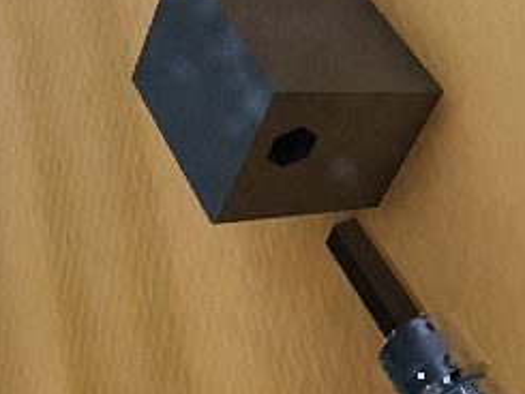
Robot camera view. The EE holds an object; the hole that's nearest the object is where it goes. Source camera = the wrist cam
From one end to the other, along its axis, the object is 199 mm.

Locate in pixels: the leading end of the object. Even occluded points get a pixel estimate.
(343, 229)
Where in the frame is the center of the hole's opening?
(292, 147)
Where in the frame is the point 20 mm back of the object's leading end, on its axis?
(407, 326)
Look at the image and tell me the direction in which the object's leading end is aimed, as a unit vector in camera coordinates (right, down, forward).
[-0.54, -0.63, 0.56]
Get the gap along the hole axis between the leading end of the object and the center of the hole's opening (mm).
20.0 mm
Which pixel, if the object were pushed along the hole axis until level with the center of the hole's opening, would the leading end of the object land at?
(286, 141)
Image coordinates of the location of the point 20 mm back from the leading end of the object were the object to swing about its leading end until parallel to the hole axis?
(409, 331)
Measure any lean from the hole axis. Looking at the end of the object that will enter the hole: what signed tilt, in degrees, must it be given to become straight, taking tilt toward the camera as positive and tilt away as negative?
4°
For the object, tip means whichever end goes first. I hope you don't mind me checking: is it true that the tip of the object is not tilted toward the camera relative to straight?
Yes
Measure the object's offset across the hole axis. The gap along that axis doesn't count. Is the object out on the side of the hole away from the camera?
No
